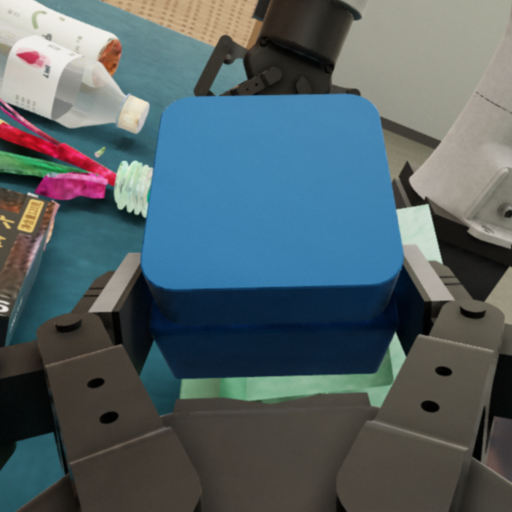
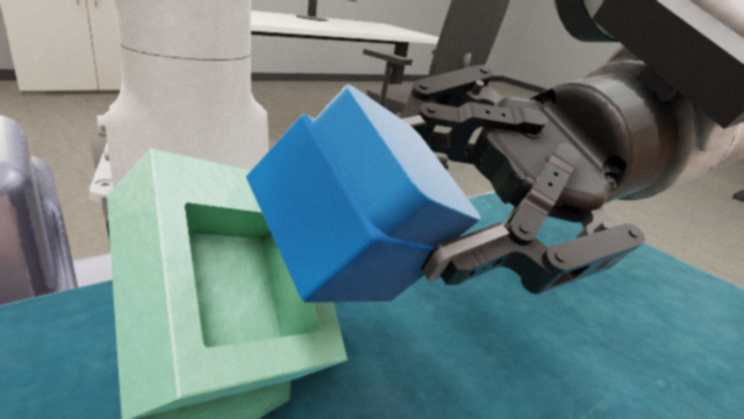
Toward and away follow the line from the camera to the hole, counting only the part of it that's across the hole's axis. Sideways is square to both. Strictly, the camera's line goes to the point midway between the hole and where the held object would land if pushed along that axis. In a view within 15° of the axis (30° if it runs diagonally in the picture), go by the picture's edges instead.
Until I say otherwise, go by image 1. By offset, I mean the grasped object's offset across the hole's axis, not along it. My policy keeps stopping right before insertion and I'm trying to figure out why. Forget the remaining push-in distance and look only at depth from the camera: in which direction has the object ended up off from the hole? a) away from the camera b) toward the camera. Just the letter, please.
b
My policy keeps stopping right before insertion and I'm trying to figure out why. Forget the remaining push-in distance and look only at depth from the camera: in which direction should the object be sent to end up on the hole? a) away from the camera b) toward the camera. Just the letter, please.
a
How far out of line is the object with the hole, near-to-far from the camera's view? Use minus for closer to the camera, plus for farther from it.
-7.7 mm
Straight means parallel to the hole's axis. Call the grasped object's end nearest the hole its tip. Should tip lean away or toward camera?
toward
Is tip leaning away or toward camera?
away
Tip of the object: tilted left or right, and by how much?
Left by 11°
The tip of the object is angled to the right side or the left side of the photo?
It is angled to the left side.
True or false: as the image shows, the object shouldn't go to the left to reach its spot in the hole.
True
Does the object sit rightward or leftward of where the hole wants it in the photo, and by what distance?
Leftward, 3.6 mm
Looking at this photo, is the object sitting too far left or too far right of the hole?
It's sitting too far left.
